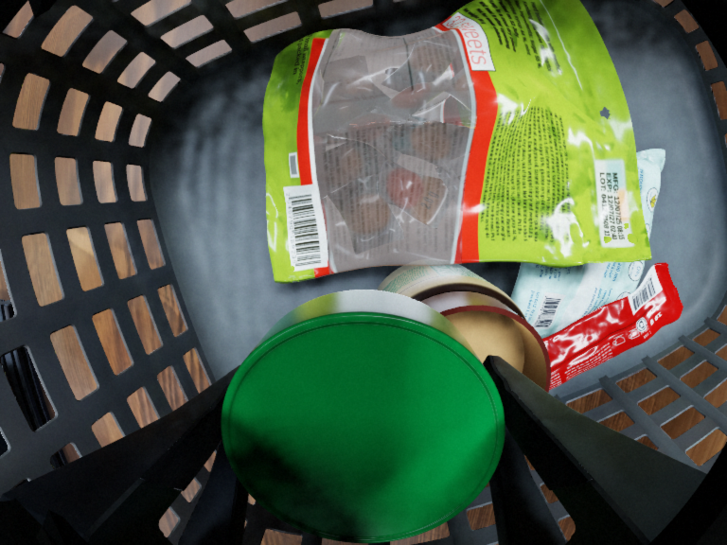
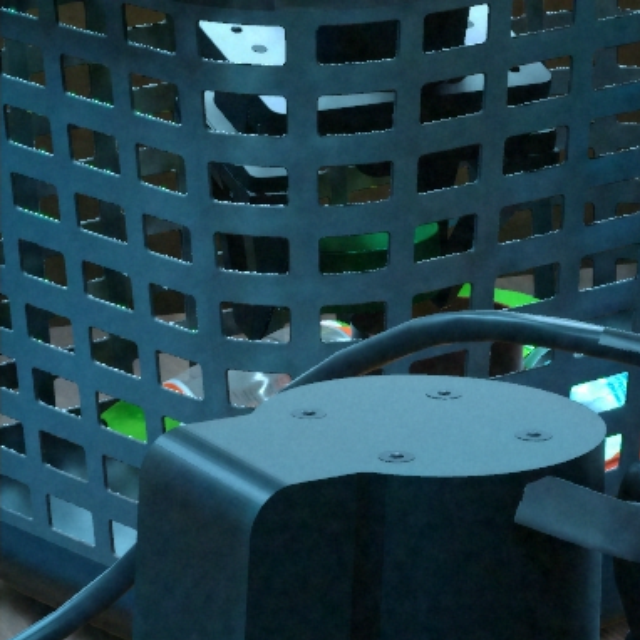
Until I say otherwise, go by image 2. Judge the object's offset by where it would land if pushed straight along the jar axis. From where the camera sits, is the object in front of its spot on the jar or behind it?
in front

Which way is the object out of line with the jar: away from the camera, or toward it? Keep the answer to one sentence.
It is out of line toward the camera.

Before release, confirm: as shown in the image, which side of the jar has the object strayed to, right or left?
Left

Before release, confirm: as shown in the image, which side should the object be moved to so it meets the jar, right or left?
Right
